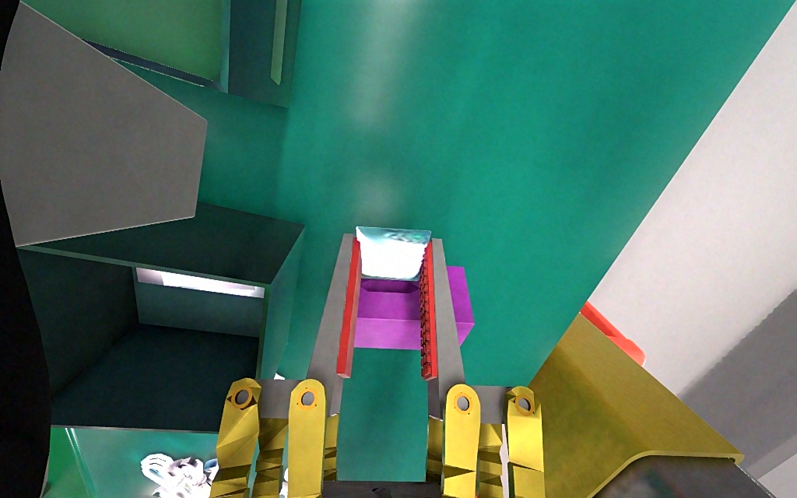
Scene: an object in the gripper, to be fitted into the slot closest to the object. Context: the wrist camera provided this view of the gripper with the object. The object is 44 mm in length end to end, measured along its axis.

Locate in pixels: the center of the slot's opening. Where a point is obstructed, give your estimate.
(389, 286)

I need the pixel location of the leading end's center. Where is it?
(389, 279)

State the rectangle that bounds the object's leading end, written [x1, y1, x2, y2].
[361, 276, 418, 281]

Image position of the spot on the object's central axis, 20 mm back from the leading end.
(391, 259)

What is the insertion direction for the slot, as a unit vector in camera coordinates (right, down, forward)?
[-0.07, 0.66, 0.75]

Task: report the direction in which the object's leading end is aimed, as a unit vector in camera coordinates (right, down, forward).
[-0.07, 0.58, 0.81]

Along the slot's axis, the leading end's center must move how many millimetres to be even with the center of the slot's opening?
1.6 mm

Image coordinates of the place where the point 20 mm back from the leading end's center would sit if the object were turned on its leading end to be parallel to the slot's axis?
(391, 256)

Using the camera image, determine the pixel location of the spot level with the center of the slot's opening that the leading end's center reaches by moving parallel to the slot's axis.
(389, 280)

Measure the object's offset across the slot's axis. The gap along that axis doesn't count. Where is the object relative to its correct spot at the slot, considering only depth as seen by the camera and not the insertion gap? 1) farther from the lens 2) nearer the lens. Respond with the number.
1

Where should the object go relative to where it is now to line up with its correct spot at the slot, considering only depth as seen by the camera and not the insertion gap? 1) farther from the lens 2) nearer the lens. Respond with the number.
2

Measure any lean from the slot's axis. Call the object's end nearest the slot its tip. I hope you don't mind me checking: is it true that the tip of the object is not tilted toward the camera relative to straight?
Yes

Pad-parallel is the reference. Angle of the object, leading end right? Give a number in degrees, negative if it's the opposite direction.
0
